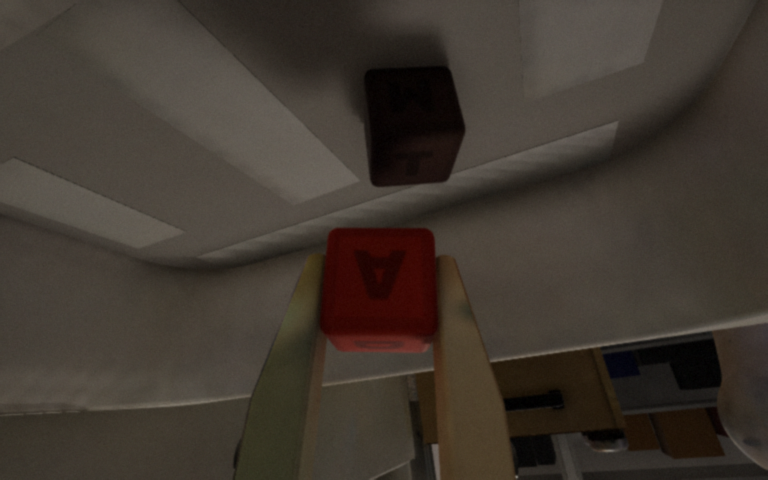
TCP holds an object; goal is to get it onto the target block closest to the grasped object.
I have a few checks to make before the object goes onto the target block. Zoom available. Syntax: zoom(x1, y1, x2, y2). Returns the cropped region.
zoom(240, 90, 530, 380)
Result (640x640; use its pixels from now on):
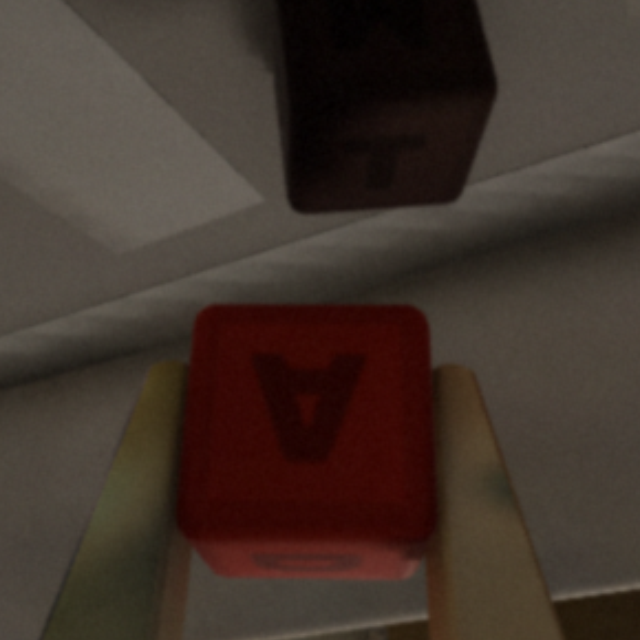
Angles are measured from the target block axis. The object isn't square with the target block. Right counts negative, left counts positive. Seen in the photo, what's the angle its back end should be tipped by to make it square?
-7°
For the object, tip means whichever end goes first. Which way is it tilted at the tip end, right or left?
right
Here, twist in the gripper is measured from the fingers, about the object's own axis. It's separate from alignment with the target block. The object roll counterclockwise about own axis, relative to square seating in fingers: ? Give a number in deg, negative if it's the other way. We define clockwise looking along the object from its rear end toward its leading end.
1
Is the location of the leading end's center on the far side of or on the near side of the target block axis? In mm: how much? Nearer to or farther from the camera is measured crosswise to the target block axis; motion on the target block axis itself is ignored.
far side, 1.8 mm
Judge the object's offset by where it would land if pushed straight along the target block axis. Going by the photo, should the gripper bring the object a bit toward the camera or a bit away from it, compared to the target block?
A bit toward the camera, 1.8 mm.
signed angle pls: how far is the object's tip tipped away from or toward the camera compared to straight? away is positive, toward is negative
+2°
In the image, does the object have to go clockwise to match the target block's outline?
Yes.
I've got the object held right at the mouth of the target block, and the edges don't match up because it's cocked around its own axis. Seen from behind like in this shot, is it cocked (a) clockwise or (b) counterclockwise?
b
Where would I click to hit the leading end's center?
(314, 345)
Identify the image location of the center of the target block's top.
(386, 163)
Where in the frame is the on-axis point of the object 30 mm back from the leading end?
(309, 532)
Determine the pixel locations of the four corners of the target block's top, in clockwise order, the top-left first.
(296, 106), (499, 94), (458, 207), (293, 219)
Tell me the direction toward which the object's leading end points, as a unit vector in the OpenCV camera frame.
[0.02, -0.90, 0.44]
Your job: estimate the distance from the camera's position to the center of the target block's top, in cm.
14.5 cm
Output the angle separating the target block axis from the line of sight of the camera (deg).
55°
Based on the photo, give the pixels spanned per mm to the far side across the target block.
3.4
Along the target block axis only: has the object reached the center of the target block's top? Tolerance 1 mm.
no
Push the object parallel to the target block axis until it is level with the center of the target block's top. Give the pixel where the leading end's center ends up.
(294, 183)
